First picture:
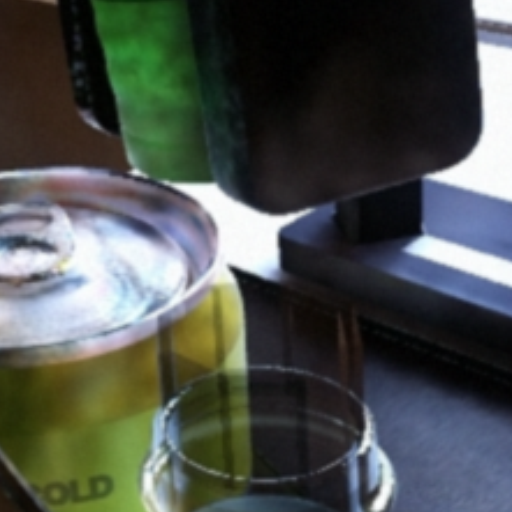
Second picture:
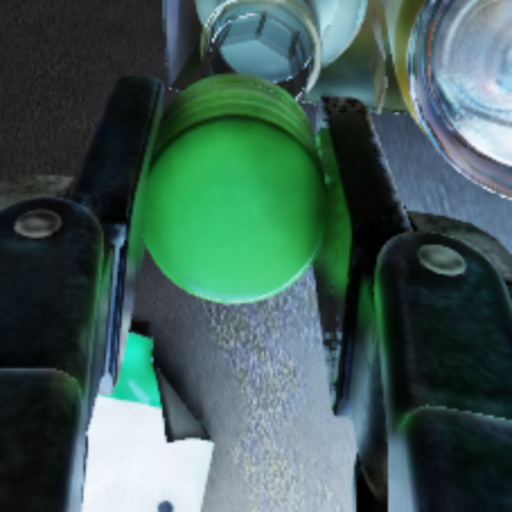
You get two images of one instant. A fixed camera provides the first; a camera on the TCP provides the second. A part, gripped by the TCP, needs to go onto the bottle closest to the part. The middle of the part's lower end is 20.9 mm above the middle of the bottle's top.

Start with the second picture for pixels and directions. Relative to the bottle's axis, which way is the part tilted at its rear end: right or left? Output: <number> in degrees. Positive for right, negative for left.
+7

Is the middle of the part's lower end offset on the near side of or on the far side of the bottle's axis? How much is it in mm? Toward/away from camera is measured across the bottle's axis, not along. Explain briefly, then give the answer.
The second picture: leading end at (233, 154), bottle at (249, 86)
The first picture: leading end at (265, 131), bottle at (256, 328)
Let g be the gap along the axis, d the offset away from the second picture's camera, and s the offset to the right in the second picture
s ≈ 0.9 mm
In the second picture it looks 10.3 mm out along the axis: 0.4 g + 0.92 d - 0.01 s = 10.3
In the first picture it looks 18.6 mm out along the axis: 0.85 g + 0.14 d + 0.5 s = 18.6
Solving: g = 21.0 mm, d = 2.1 mm
Answer: Far side, 2.1 mm

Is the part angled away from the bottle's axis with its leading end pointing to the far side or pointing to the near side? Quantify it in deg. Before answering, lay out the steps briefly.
Leading end at (233, 154)
10 mm back along its center line: (234, 183)
If it were straight, that would be at (223, 188)
The difference has a component of 7.7 px to the near side
At about 6.59 px/mm, that's 7.7 / 6.59 = 1.2 mm
Its rear end leans asin(1.2 / 10) = 7° that way, so its leading end points to the far side
Answer: Far side, 7°

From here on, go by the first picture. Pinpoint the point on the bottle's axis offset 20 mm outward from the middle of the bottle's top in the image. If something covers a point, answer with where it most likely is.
(246, 147)

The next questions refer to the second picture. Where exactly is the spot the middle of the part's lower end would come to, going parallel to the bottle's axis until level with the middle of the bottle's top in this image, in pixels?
(250, 98)

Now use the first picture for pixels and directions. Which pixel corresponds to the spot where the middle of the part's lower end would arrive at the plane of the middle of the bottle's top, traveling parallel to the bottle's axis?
(274, 320)
